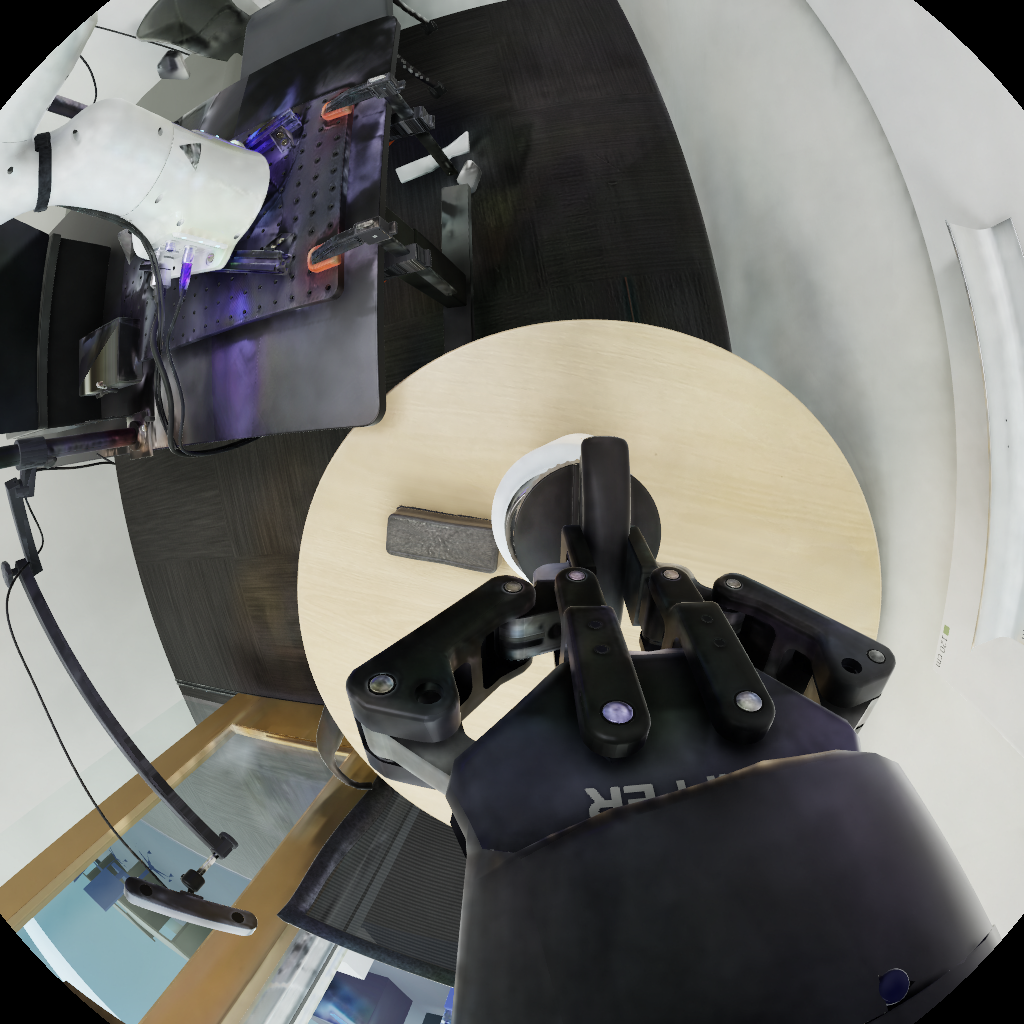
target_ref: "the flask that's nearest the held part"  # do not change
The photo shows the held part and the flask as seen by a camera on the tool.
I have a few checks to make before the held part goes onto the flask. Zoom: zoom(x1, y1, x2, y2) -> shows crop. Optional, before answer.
zoom(420, 410, 710, 700)
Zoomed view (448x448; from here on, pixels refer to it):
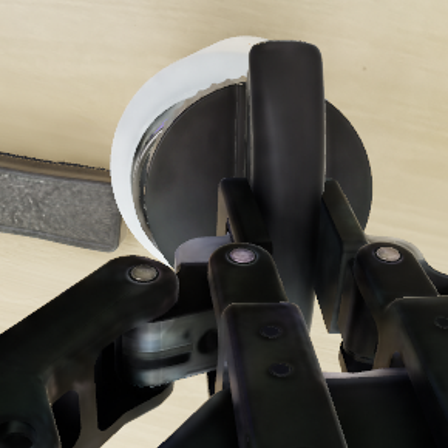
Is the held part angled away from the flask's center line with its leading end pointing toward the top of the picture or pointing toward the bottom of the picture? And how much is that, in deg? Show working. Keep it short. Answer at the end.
Leading end at (253, 182)
50 mm back along its center line: (277, 227)
If it were straight, that would be at (246, 229)
The difference has a component of 3.2 px toward the top of the picture
At about 3.83 px/mm, that's 3.2 / 3.83 = 0.8 mm
Its back end leans asin(0.8 / 50) = 1° that way, so its leading end points toward the bottom of the picture
=> 1° down
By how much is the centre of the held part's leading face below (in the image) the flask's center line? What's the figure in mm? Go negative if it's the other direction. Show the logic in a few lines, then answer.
Leading end at (253, 182), flask at (217, 194)
Gap along the axis ≈ 6.0 mm
Pushed straight on, it lands at (253, 177)
Its miss has a component of 18.7 px toward the top of the picture
Scale that way ≈ 2.95 px/mm
Offset = 18.7 / 2.95 = 6.3 mm
=> -6.3
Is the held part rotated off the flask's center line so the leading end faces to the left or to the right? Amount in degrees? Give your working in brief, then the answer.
Leading end at (253, 182)
50 mm back along its center line: (277, 227)
If it were straight, that would be at (246, 229)
The difference has a component of 30.4 px to the right
At about 4.0 px/mm, that's 30.4 / 4.0 = 7.6 mm
Its back end leans asin(7.6 / 50) = 9° that way, so its leading end points to the left
=> 9° left
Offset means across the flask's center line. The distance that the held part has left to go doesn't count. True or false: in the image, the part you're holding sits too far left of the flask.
False
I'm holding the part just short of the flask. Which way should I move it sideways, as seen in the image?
Left.
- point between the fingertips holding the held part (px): (276, 213)
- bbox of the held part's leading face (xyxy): [145, 74, 356, 282]
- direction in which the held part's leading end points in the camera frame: [0.03, -0.19, 0.98]
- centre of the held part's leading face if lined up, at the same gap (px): (216, 199)
